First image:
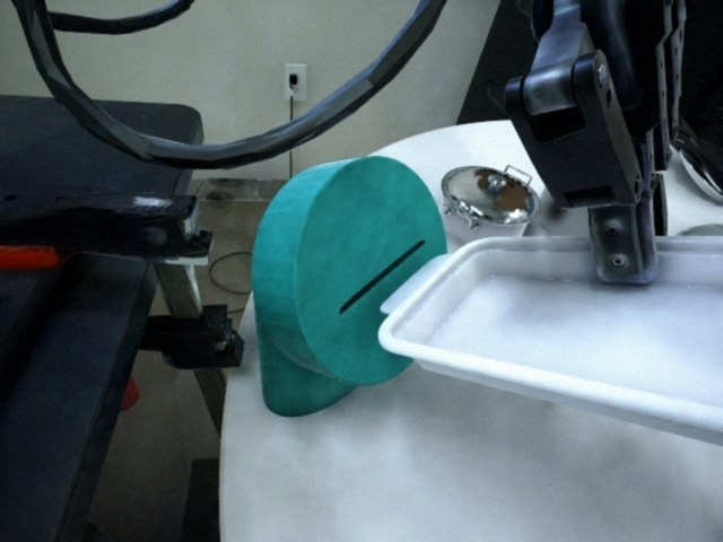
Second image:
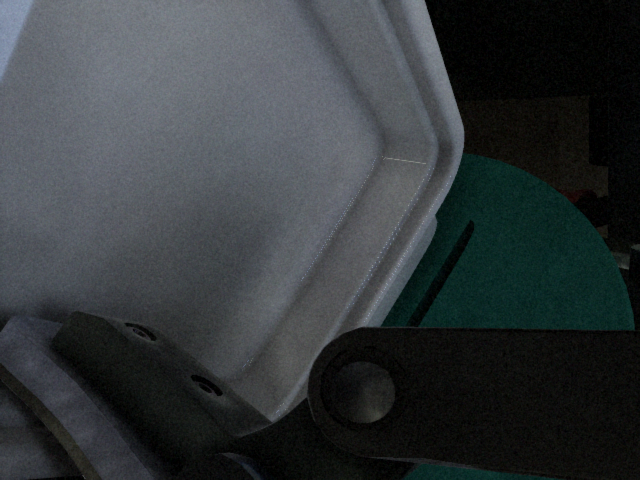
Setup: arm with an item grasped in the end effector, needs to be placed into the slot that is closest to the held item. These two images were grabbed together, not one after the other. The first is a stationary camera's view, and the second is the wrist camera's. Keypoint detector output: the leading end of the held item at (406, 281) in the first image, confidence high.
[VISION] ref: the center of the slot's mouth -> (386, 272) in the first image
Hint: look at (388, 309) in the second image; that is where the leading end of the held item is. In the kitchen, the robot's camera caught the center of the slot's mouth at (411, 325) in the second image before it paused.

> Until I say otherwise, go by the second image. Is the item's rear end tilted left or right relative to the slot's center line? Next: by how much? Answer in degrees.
0°
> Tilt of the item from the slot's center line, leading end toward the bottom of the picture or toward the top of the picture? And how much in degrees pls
Up, 1°
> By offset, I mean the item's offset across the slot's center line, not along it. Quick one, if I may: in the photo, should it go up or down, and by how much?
Down, 2.9 mm
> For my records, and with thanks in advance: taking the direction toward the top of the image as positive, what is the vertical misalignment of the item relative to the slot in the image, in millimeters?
+2.9 mm
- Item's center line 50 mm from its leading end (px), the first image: (496, 289)
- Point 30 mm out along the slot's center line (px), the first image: (432, 276)
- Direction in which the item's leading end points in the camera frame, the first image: [-0.72, -0.05, 0.70]
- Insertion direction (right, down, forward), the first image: [-0.72, -0.06, 0.70]
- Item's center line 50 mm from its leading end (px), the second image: (324, 262)
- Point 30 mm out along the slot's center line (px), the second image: (384, 304)
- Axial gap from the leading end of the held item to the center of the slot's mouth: 12.5 mm
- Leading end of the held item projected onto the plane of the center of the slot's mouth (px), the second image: (399, 317)
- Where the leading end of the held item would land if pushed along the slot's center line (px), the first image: (388, 280)
